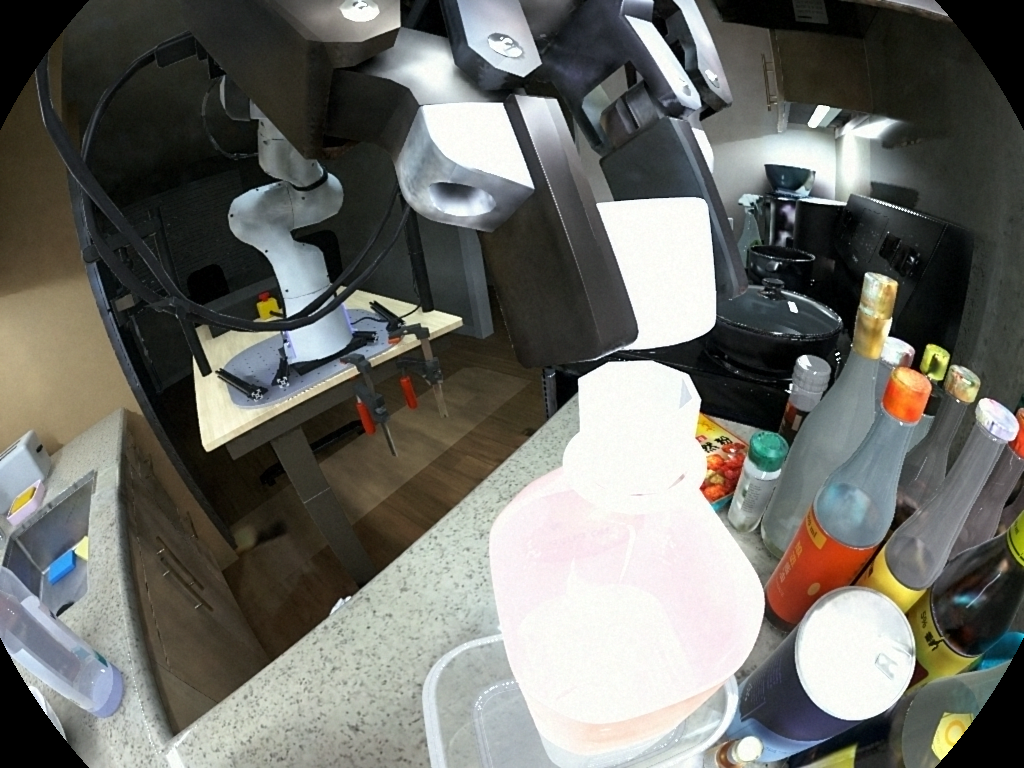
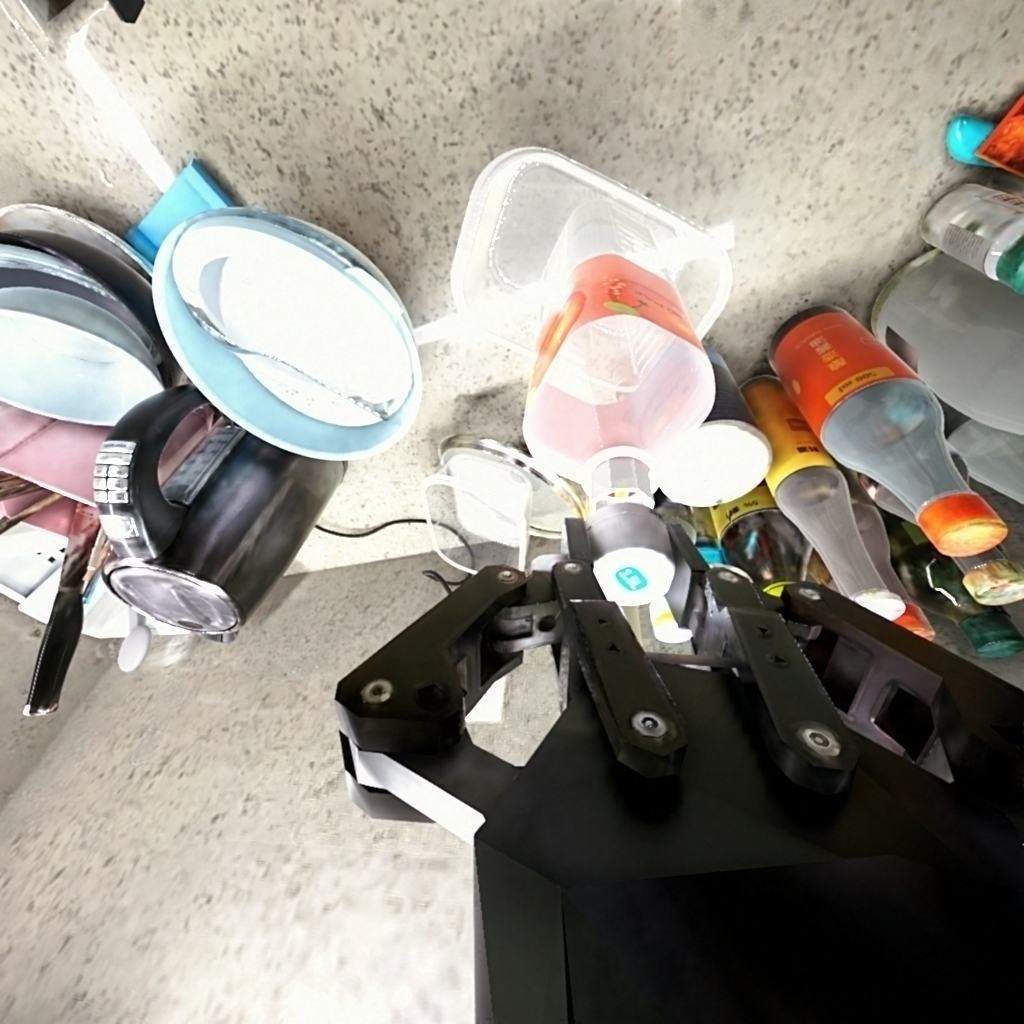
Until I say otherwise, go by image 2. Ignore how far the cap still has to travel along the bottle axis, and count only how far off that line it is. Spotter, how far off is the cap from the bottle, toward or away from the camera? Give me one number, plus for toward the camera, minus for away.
+1.8 mm
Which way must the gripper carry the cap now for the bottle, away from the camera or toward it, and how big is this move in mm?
Away from the camera, 1.8 mm.
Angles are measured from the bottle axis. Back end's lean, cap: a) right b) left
a
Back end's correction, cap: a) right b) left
b
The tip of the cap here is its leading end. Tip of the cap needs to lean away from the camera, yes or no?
No
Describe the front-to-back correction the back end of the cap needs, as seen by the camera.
Leaning away from the camera
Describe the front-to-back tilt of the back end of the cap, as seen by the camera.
Leaning toward the camera
